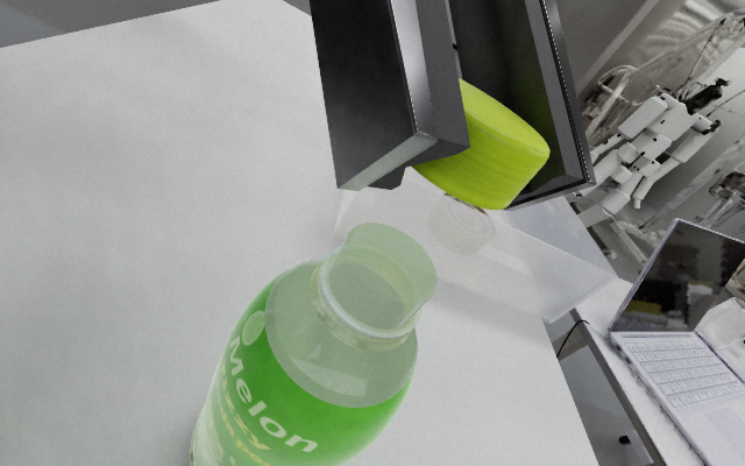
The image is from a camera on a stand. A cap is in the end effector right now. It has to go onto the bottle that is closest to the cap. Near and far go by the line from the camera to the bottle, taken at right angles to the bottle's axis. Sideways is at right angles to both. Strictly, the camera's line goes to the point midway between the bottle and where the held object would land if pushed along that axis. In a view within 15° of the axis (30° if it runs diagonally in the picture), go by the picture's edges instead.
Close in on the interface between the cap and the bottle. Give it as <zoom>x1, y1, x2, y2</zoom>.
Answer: <zoom>290, 30, 570, 310</zoom>
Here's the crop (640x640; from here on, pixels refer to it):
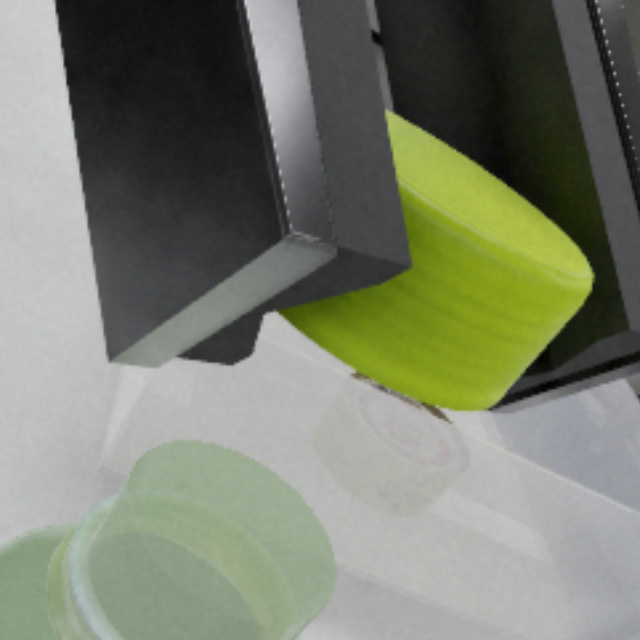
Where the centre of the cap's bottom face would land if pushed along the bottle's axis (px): (231,488)
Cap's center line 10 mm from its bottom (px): (430,205)
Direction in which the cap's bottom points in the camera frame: [-0.44, 0.69, 0.58]
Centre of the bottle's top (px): (235,524)
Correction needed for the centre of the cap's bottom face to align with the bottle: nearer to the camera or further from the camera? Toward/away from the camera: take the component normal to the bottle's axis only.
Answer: Nearer
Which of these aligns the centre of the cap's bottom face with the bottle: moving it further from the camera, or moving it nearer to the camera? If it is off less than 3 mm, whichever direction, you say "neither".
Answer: Nearer
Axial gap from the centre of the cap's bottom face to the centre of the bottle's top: 26.7 mm
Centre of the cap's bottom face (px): (364,299)
